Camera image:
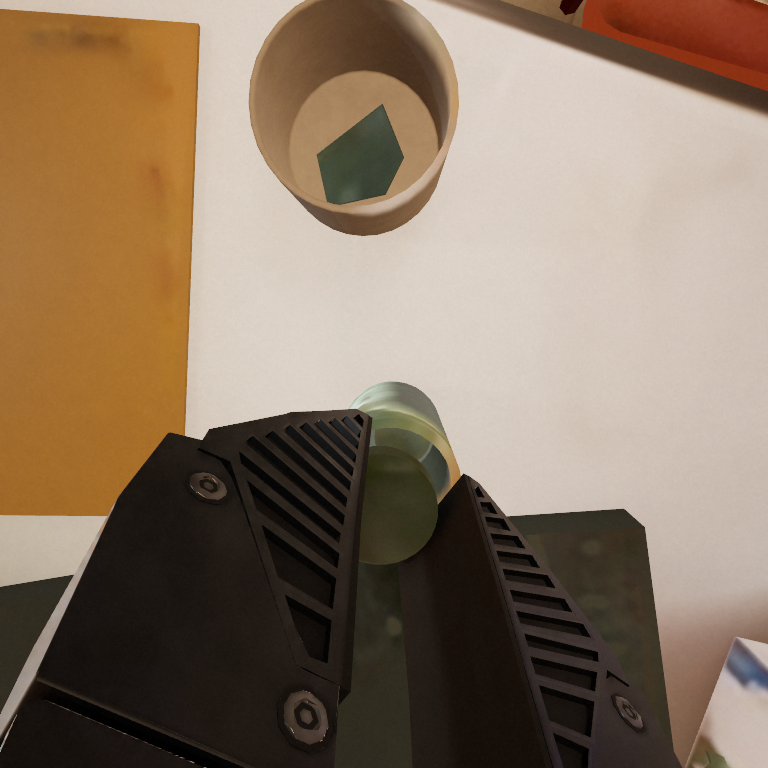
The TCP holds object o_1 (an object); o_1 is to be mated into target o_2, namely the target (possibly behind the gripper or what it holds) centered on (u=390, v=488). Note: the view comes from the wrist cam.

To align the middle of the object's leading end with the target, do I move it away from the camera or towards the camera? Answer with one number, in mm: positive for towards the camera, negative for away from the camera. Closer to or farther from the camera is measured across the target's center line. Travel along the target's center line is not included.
-3.3
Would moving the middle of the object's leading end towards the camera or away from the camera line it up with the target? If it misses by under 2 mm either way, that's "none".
away
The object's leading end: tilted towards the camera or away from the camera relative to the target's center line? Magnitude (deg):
towards, 2 degrees
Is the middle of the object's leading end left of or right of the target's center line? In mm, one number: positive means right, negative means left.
-2.4
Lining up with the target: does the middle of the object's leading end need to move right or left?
right
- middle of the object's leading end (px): [380, 498]
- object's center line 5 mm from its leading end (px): [379, 508]
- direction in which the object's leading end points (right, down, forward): [0.03, -0.18, 0.98]
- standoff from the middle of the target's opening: 16.0 mm
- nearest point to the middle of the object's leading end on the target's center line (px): [389, 512]
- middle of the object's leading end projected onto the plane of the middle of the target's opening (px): [382, 475]
